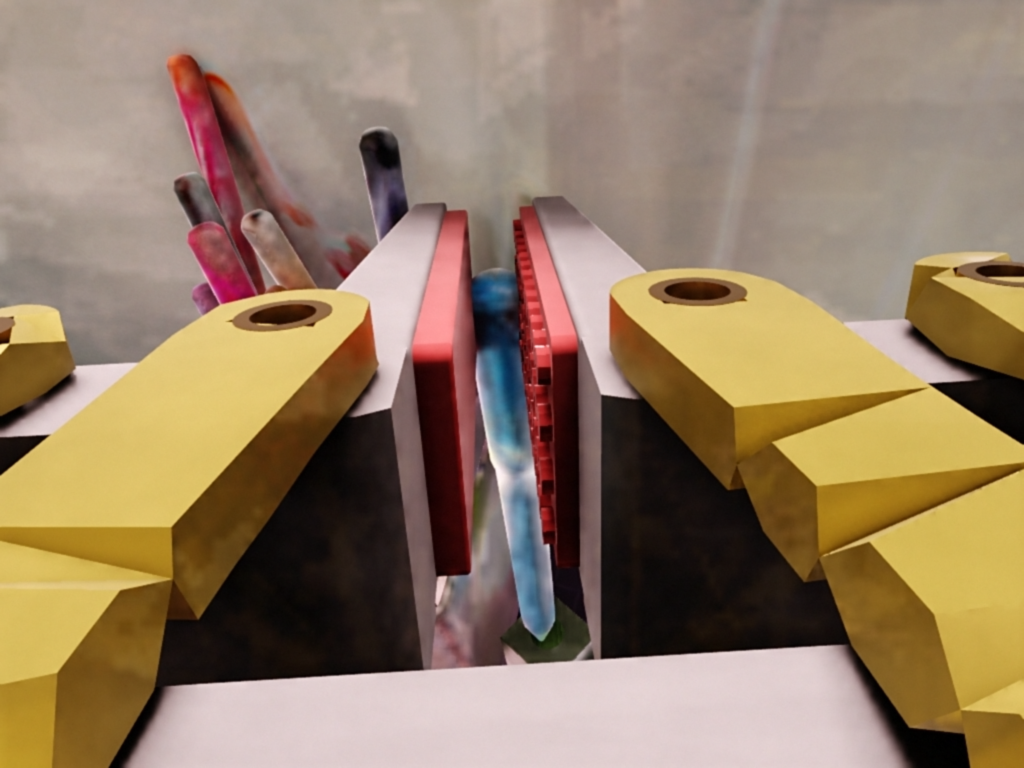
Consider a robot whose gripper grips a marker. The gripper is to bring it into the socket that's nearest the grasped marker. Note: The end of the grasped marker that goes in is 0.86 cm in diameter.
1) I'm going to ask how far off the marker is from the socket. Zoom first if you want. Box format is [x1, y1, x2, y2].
[460, 580, 590, 710]
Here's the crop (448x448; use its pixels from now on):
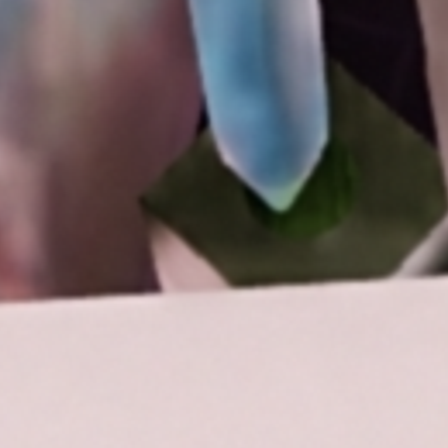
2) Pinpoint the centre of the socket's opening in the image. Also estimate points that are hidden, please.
(299, 180)
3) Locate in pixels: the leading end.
(280, 201)
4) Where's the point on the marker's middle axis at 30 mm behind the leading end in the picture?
(258, 36)
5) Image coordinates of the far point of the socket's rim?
(291, 123)
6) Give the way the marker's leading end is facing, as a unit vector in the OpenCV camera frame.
[0.08, 0.65, 0.76]
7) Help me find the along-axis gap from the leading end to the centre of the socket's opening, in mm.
7.1 mm
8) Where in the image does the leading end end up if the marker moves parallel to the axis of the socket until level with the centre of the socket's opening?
(285, 232)
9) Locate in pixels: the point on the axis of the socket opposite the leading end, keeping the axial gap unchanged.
(295, 147)
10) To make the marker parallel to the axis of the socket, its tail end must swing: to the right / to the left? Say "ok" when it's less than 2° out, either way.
ok
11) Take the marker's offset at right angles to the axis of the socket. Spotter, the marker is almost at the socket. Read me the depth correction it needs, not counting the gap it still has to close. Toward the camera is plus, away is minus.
-4.1 mm
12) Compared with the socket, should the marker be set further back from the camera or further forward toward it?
Further back
